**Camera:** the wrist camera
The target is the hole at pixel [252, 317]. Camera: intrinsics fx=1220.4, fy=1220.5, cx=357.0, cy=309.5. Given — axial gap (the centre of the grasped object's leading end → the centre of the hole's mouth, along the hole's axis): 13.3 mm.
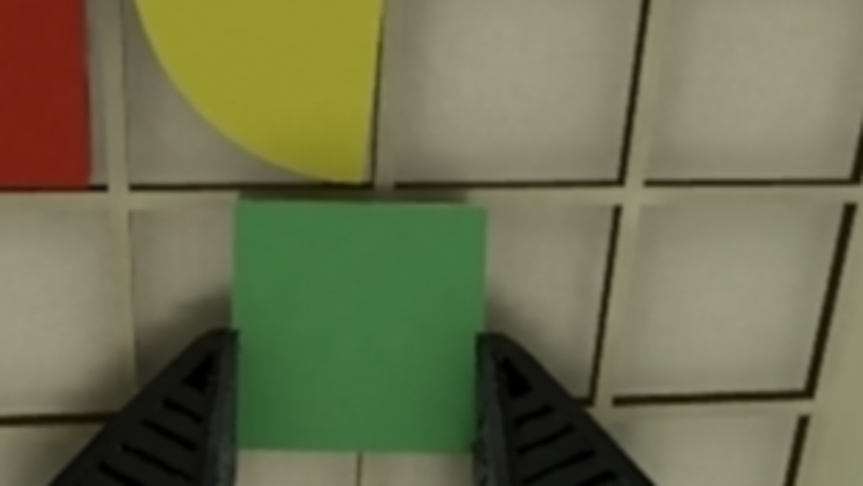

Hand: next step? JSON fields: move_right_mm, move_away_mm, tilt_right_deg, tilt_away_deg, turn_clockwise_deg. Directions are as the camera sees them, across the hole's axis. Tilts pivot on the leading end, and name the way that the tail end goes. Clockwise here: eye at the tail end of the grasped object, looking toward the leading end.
{"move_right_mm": -11.6, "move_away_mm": 2.9, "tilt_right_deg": 4, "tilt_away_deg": 18, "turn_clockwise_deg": 0}

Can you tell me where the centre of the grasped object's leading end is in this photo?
(357, 323)

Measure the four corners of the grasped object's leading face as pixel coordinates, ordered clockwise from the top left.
(237, 199), (482, 204), (474, 443), (235, 439)

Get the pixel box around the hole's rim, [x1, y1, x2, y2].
[127, 206, 374, 423]

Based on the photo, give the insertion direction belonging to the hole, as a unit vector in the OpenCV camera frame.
[-0.13, -0.41, 0.90]

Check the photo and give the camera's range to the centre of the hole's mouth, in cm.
14.6 cm

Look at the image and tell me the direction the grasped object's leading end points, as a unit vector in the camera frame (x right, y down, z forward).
[0.00, -0.14, 0.99]

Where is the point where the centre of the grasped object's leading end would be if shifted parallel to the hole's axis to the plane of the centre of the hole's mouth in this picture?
(343, 276)

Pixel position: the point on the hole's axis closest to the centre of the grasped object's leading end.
(258, 368)

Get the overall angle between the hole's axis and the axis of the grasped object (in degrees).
18 degrees
